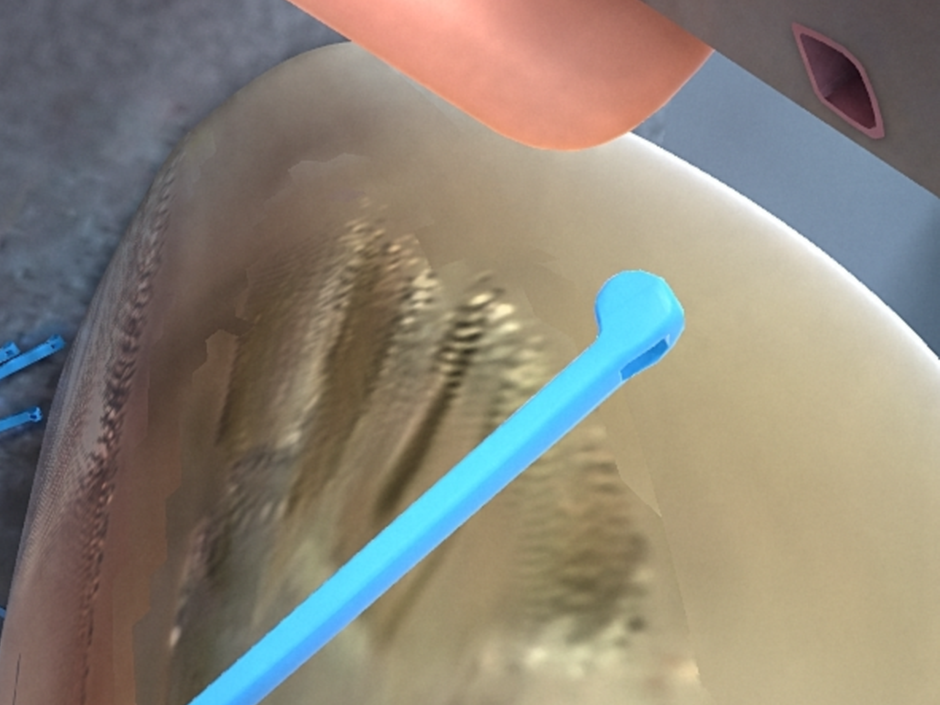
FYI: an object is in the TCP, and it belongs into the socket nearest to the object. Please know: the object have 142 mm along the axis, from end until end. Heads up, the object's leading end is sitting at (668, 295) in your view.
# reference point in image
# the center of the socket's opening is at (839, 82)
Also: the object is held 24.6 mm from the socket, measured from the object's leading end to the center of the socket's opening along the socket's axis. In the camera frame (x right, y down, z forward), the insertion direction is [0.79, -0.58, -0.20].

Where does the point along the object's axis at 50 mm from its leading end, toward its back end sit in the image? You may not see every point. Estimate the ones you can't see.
(235, 643)
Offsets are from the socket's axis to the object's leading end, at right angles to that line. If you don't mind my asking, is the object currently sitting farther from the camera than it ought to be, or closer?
closer
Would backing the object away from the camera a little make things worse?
No
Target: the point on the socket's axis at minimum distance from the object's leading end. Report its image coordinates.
(616, 245)
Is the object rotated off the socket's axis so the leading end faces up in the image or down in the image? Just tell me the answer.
up
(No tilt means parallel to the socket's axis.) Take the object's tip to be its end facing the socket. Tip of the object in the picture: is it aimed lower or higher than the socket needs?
higher
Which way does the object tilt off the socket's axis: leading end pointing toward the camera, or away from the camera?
away
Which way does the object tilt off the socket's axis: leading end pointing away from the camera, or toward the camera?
away
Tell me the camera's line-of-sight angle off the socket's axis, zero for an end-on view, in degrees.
71°
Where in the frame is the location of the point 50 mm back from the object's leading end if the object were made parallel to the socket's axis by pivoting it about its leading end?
(232, 605)
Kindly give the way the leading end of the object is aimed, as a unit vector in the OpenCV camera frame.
[0.77, -0.63, -0.08]
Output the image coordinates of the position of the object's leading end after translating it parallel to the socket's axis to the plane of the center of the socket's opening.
(919, 116)
